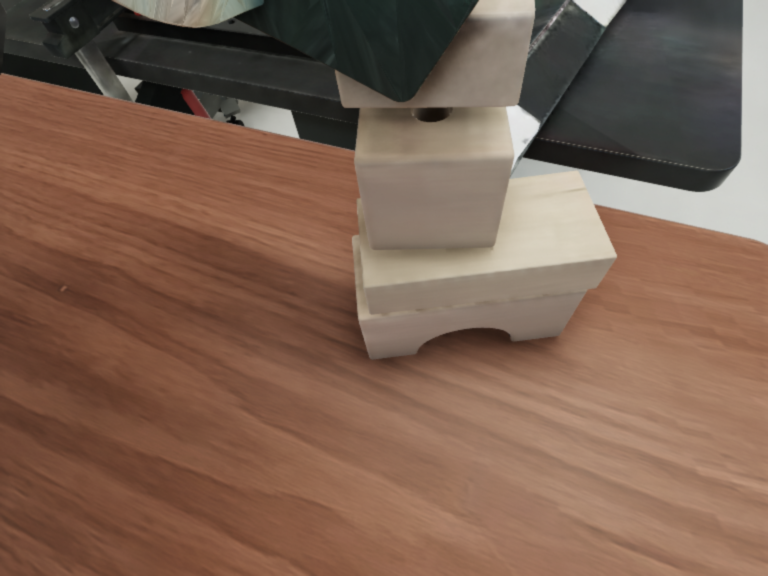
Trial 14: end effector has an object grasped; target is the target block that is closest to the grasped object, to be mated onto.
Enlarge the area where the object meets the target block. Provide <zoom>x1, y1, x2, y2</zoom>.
<zoom>270, 0, 570, 300</zoom>
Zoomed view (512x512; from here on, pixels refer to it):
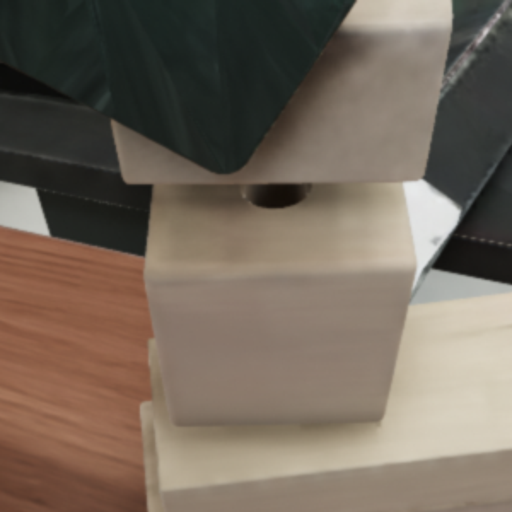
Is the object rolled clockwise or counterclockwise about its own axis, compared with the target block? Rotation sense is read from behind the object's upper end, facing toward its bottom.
Clockwise
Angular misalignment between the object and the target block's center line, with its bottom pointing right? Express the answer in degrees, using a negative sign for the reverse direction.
0
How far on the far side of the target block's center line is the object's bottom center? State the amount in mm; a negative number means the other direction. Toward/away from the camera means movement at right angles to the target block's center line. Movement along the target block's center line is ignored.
0
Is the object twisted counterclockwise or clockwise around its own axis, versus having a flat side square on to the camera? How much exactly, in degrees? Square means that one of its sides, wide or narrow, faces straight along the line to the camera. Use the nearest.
3° clockwise
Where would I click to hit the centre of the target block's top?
[275, 185]
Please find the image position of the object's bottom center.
[278, 97]
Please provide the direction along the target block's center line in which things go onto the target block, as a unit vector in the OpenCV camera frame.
[0.09, 0.52, 0.85]
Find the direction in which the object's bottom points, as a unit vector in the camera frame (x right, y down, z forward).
[0.09, 0.51, 0.85]
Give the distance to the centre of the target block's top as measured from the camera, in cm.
9.6 cm
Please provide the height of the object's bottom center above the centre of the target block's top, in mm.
11
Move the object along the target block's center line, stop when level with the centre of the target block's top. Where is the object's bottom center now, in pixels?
[277, 187]
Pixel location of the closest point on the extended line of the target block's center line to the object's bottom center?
[276, 94]
